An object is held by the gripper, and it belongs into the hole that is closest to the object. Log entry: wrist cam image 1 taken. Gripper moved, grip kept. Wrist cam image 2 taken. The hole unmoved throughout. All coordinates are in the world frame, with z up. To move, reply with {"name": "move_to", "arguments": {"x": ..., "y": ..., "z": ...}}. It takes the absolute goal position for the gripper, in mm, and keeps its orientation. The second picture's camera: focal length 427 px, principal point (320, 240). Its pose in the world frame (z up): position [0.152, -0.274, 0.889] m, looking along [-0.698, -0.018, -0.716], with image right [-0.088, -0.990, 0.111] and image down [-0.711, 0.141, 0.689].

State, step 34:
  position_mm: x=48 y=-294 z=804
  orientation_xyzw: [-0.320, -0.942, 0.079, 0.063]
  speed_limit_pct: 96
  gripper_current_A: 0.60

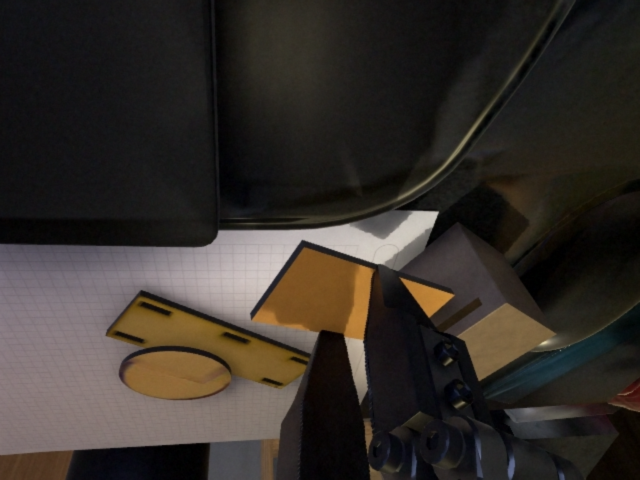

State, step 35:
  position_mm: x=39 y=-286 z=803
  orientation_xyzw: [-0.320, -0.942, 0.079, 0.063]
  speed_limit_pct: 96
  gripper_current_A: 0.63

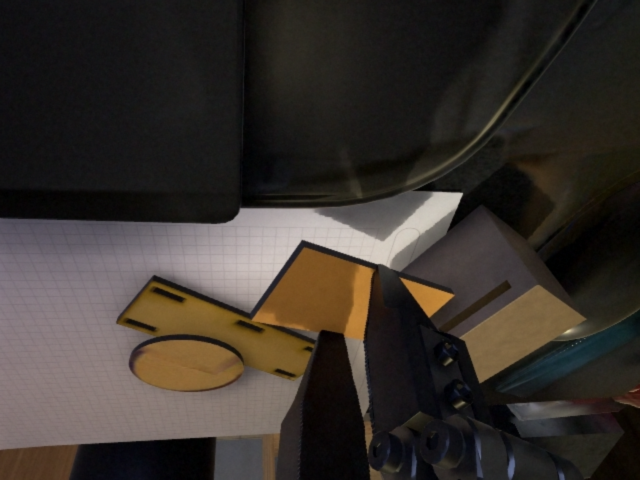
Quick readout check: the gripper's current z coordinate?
803 mm
